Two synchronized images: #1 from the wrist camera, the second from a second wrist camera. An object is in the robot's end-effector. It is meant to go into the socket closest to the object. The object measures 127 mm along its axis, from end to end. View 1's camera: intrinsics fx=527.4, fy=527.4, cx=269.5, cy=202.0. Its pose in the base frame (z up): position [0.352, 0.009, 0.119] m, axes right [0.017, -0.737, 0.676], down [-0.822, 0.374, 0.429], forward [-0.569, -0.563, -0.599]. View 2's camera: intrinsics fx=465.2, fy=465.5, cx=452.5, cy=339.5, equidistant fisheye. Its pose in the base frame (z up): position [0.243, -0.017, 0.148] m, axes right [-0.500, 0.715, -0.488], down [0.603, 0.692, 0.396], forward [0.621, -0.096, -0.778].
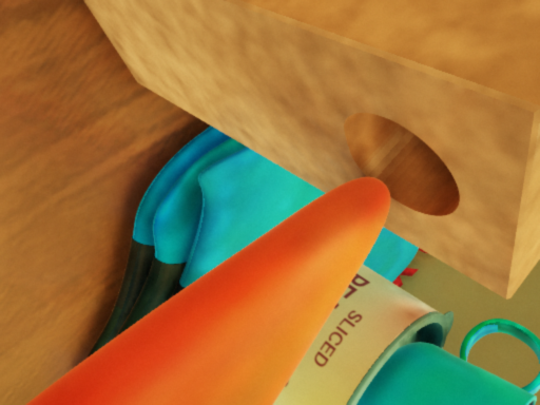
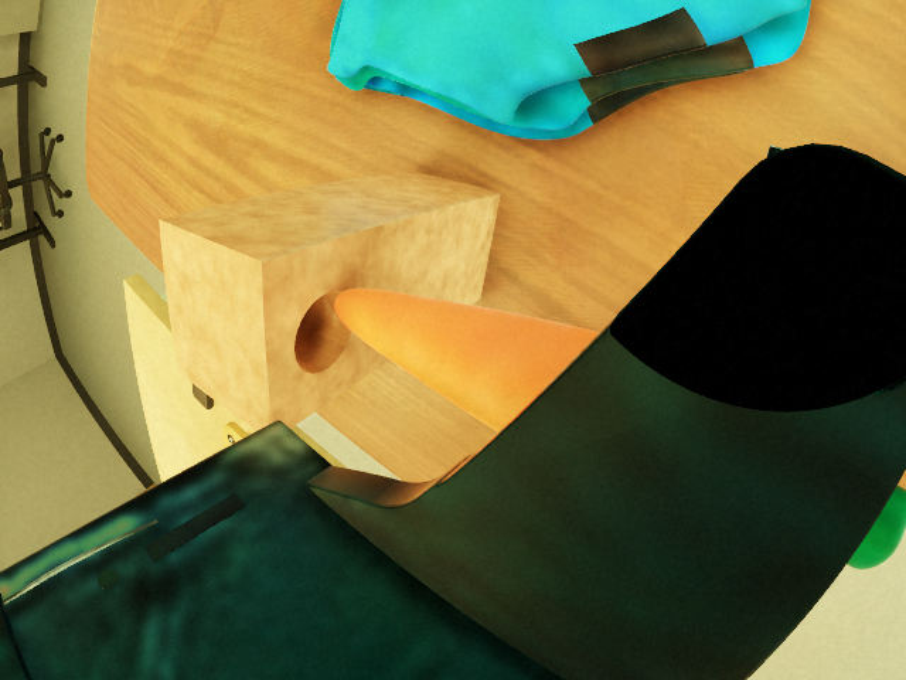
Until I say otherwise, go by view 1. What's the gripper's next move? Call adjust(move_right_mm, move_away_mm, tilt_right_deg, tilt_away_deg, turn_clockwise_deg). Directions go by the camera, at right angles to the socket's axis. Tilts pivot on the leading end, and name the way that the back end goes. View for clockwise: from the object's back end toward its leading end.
adjust(-0.1, -7.5, 3, 0, 0)
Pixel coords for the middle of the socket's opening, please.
(397, 166)
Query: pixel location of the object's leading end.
(382, 184)
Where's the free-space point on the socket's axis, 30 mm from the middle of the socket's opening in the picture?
(247, 334)
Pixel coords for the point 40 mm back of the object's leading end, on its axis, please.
(183, 384)
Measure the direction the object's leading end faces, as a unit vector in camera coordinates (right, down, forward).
[0.71, -0.67, 0.24]
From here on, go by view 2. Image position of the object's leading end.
(337, 300)
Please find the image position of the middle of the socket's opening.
(326, 333)
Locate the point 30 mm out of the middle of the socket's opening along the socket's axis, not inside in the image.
(445, 389)
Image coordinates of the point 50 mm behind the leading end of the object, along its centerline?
(561, 392)
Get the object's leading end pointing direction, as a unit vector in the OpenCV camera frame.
[-0.88, -0.36, 0.31]
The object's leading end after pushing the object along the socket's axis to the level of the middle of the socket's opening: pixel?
(337, 300)
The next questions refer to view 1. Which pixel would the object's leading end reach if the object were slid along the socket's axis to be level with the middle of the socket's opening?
(382, 184)
